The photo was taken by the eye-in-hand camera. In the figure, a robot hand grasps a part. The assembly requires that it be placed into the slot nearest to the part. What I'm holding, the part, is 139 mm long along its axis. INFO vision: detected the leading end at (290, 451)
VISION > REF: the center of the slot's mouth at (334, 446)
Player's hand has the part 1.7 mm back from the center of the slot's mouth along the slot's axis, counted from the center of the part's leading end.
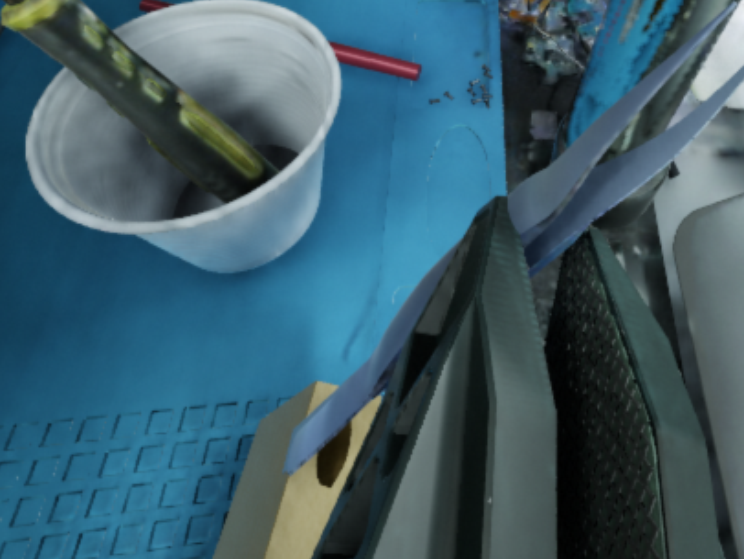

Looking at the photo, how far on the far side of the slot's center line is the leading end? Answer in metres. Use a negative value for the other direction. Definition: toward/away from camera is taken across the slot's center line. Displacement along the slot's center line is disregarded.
-0.009
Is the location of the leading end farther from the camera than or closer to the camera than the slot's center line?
Closer
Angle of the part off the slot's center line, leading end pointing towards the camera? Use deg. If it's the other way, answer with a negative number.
2
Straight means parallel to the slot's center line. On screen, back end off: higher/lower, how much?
Higher, 5°
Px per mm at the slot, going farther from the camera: 5.0
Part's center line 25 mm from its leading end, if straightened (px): (339, 422)
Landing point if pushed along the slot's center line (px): (287, 453)
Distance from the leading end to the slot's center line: 0.010 m
